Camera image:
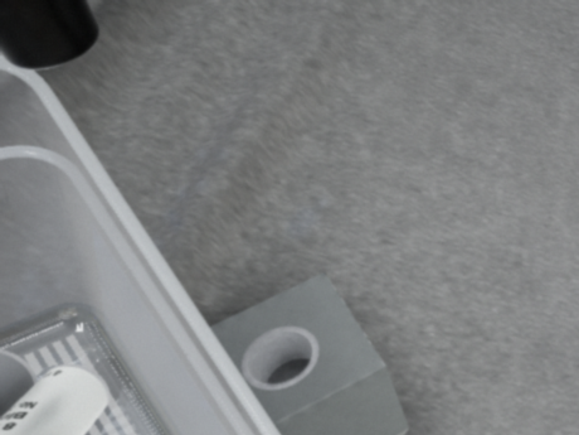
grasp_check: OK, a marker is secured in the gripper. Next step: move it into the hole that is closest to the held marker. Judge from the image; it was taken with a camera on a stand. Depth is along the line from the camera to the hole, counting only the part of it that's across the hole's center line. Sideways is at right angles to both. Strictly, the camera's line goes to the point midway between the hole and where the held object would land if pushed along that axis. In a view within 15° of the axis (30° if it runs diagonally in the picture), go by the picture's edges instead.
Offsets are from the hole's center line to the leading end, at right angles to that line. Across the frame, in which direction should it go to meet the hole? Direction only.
right
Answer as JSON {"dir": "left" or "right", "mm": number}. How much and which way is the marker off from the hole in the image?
{"dir": "left", "mm": 5}
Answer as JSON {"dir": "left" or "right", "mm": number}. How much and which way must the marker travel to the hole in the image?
{"dir": "right", "mm": 5}
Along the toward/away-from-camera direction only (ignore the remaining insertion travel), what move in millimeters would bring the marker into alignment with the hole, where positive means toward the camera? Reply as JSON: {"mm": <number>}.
{"mm": -2}
